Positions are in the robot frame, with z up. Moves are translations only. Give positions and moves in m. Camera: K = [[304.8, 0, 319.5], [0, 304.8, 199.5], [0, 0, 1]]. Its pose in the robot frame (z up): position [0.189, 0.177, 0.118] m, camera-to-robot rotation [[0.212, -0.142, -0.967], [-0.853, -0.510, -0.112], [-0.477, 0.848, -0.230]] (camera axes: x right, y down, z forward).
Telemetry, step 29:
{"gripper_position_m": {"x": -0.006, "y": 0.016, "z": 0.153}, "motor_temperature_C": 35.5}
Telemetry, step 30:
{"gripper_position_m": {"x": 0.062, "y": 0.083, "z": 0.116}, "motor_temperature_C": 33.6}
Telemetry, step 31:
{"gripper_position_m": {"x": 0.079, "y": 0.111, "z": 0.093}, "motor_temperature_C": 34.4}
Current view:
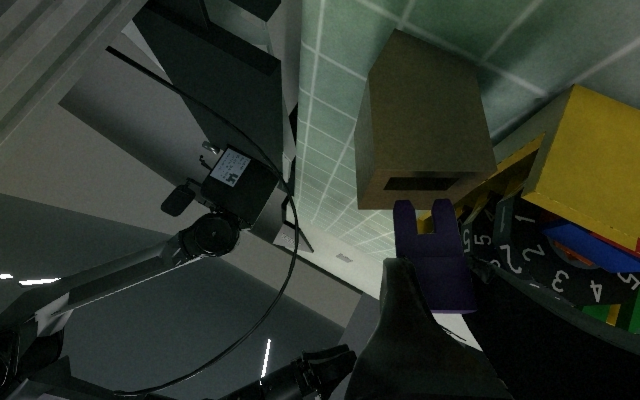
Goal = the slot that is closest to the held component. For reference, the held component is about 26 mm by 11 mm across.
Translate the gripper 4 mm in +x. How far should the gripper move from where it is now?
{"x": 0.004, "y": 0.000, "z": 0.000}
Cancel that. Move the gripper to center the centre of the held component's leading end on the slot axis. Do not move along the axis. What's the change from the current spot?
{"x": 0.005, "y": 0.003, "z": 0.000}
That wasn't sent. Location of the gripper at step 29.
{"x": -0.006, "y": 0.016, "z": 0.153}
